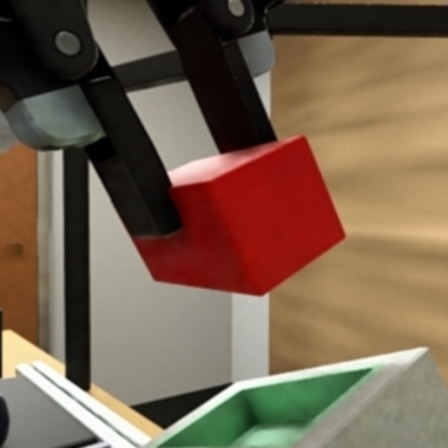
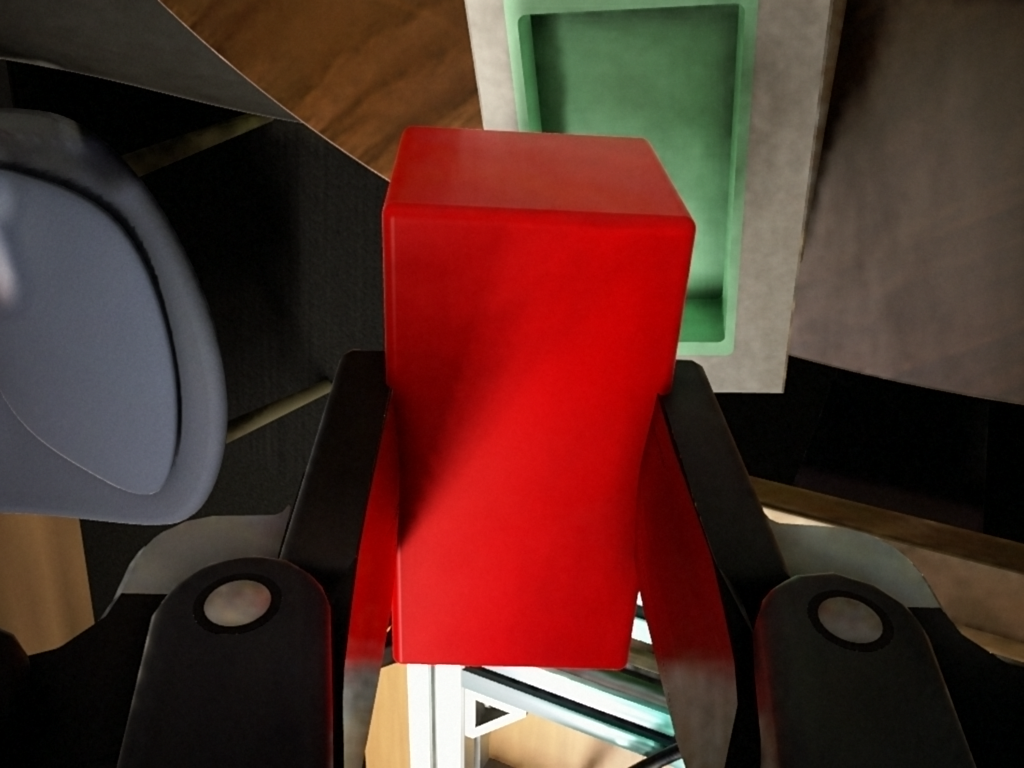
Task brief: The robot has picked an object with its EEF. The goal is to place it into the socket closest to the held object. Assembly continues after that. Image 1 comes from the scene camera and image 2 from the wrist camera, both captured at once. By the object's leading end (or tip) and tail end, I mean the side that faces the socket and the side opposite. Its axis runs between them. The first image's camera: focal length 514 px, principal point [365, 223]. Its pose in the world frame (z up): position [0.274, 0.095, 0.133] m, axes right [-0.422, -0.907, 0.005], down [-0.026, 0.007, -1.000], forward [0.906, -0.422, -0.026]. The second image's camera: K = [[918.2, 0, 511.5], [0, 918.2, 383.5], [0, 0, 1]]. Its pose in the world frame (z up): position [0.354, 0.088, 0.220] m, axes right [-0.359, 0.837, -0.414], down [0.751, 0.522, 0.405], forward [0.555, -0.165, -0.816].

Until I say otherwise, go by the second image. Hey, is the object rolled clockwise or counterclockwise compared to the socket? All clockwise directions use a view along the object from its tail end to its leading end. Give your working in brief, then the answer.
Across its leading end, its midline runs from [405, 347] to [623, 354]
Matched to the socket, that would run from [406, 361] to [624, 340]
So it's rolled about 9° clockwise
Final answer: clockwise
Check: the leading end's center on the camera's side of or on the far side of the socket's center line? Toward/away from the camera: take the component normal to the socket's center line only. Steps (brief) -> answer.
The second image: leading end at [515, 351], socket at [633, 199]
The first image: leading end at [243, 262], socket at [257, 410]
Let g be the gap along the axis, d the offset away from the second image's camera, and s the offset to the right in the second image
s ≈ -14.5 mm
In the second image it looks 20.5 mm out along the axis: 0.55 g + 0.83 d + 0.07 s = 20.5
In the first image it looks 37.3 mm out along the axis: 0.97 g + 0.23 d - 0.09 s = 37.3
Solving: g = 36.7 mm, d = 1.6 mm
Final answer: far side
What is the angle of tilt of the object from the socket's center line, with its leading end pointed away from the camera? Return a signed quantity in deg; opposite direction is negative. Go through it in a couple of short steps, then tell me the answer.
Leading end at [515, 351]
20 mm back along its center line: [519, 433]
If it were straight, that would be at [494, 464]
The difference has a component of 28.4 px towards the camera
At about 5.58 px/mm, that's 28.4 / 5.58 = 5.1 mm
Its tail end leans asin(5.1 / 20) = 15° that way, so its leading end points away from the camera
Final answer: 15
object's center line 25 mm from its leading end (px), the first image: [204, 180]
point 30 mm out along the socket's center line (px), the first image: [209, 305]
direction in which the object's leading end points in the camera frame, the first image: [0.34, 0.89, 0.30]
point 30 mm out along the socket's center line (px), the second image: [626, 321]
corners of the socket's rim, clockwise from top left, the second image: [516, 15], [745, 1], [724, 342], [553, 342]
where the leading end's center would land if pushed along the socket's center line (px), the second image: [543, 198]
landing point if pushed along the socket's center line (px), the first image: [297, 381]
